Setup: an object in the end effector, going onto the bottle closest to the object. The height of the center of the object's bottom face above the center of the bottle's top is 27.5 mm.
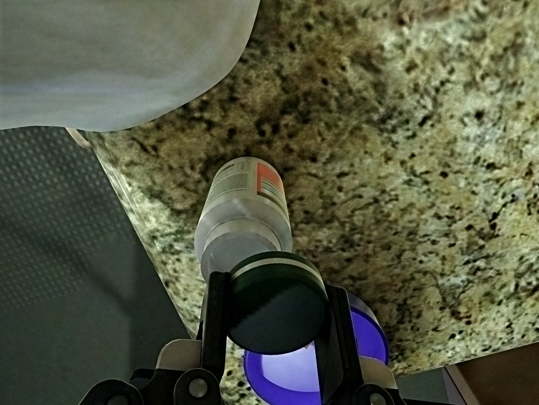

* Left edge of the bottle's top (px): x=200, y=266
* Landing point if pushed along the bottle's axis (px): x=270, y=256

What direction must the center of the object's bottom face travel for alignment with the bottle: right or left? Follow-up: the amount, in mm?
Left, 13 mm

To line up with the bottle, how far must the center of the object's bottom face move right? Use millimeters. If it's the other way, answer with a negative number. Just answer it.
-13
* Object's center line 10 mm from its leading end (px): x=275, y=310

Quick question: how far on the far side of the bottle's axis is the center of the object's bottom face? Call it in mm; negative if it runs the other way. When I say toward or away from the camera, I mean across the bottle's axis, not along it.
-6

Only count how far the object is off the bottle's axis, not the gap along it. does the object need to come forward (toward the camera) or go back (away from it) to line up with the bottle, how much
back, 6 mm
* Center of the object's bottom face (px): x=272, y=292

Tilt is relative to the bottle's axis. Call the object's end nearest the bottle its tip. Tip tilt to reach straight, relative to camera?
6° away from the camera.

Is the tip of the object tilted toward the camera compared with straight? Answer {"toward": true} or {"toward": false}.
{"toward": true}
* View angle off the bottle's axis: 32 degrees
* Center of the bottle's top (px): x=241, y=267

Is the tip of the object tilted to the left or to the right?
The tip is tilted to the left.

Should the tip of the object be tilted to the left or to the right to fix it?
The tip should be tilted to the right.
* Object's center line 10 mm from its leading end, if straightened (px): x=273, y=308
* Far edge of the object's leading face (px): x=270, y=329
